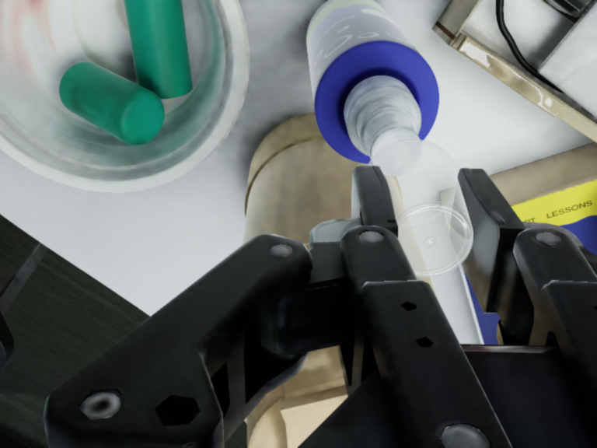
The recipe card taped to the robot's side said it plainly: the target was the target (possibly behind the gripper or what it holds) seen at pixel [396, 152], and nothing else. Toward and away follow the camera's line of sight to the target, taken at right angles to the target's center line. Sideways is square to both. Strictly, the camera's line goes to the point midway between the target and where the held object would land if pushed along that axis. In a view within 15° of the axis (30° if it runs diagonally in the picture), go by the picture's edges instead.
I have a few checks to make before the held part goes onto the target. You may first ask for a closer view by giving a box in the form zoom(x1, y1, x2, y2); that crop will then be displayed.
zoom(300, 80, 490, 270)
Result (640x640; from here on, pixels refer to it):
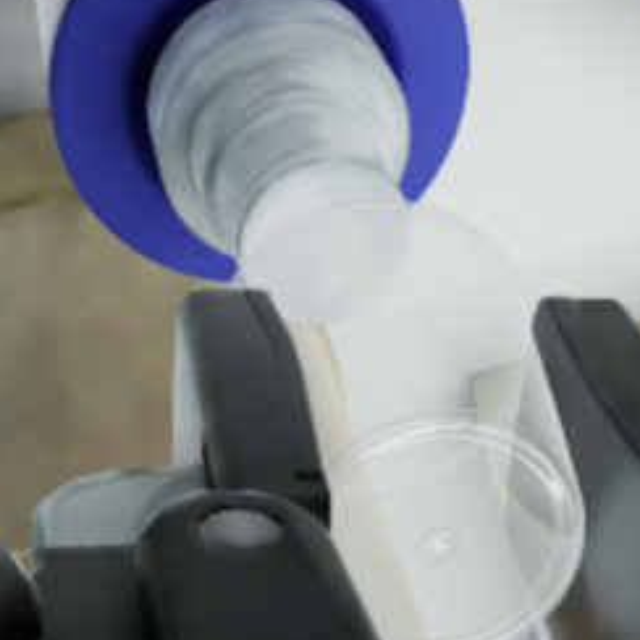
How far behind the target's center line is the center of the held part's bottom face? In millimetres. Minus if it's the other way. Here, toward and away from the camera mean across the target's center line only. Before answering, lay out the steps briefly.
Leading end at (368, 350), target at (325, 244)
Gap along the axis ≈ 30.4 mm
Pushed straight on, it lands at (316, 222)
Its miss has a component of 23.3 px toward the viewer
Scale that way ≈ 9.43 px/mm
Offset = 23.3 / 9.43 = 2.5 mm
Final answer: -2.5
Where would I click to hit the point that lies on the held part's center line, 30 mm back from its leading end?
(431, 524)
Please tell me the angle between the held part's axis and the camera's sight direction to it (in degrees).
27°
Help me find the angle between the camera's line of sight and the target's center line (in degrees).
23°
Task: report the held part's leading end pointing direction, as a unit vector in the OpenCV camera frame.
[0.00, -0.48, 0.88]
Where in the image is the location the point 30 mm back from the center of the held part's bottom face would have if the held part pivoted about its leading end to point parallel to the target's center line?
(437, 518)
